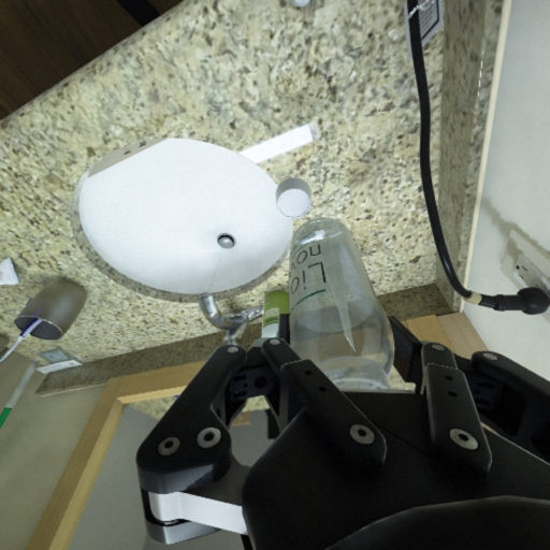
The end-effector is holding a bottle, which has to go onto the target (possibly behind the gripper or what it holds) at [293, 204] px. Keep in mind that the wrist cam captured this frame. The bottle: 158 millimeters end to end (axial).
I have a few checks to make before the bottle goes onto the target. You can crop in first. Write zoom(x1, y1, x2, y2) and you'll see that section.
zoom(200, 130, 420, 350)
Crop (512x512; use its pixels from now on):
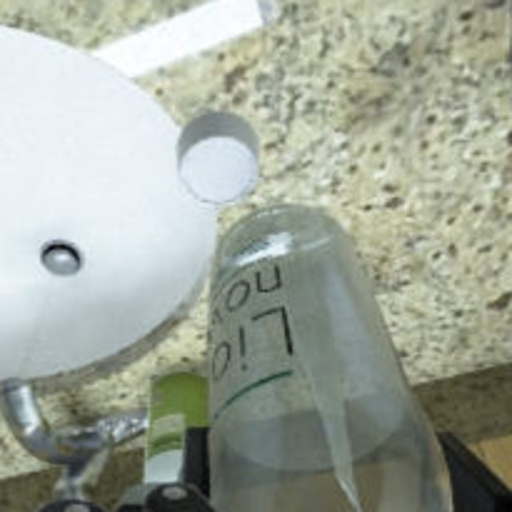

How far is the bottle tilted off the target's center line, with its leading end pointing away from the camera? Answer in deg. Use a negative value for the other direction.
+6

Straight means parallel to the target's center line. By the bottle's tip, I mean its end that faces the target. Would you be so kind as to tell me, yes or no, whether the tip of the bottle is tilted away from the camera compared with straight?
Yes

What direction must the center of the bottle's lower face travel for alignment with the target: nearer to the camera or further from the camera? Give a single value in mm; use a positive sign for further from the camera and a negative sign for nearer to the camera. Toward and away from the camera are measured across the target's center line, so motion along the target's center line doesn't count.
-23.7

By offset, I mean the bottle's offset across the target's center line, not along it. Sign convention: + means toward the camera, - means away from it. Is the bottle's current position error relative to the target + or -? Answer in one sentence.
The error is -.
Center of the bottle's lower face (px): (281,264)
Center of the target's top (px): (218,173)
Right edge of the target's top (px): (258,166)
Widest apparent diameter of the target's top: 80 px
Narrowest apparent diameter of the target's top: 71 px
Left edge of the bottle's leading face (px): (213,274)
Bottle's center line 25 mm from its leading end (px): (287,300)
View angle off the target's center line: 29°
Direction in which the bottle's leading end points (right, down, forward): [0.04, -0.62, 0.78]
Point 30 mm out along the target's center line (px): (221,212)
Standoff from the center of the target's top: 36.7 mm
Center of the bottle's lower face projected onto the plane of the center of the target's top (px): (272,214)
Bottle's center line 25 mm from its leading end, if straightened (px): (288,305)
